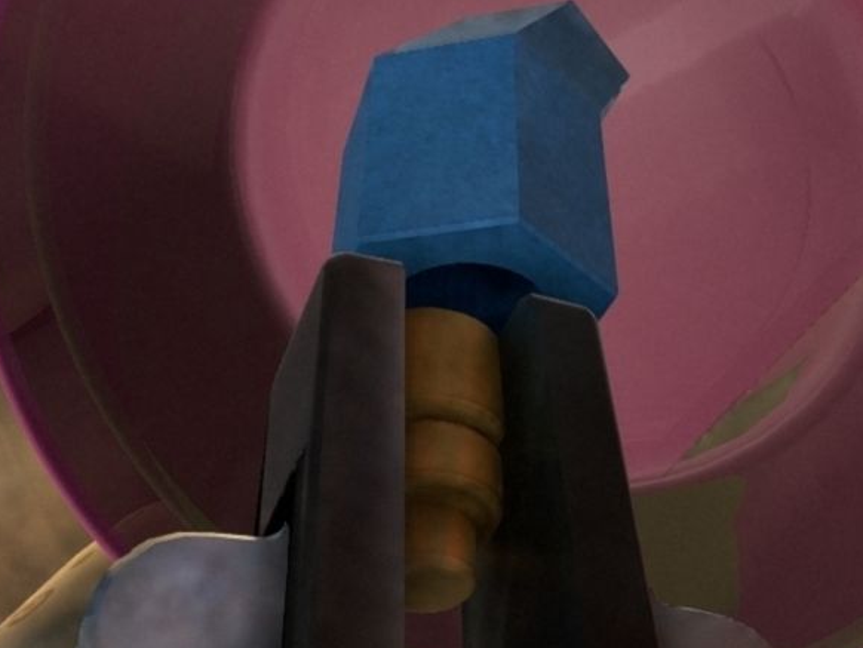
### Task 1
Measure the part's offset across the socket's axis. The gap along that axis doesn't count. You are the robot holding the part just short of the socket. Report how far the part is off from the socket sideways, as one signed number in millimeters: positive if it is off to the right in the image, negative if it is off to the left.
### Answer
-3.9 mm
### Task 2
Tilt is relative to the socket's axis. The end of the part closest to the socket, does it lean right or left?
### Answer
It leans left.
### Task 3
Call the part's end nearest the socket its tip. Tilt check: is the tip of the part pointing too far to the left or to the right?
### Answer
left
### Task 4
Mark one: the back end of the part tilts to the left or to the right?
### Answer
right
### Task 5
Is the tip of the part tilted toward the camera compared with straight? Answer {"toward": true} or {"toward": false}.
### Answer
{"toward": false}
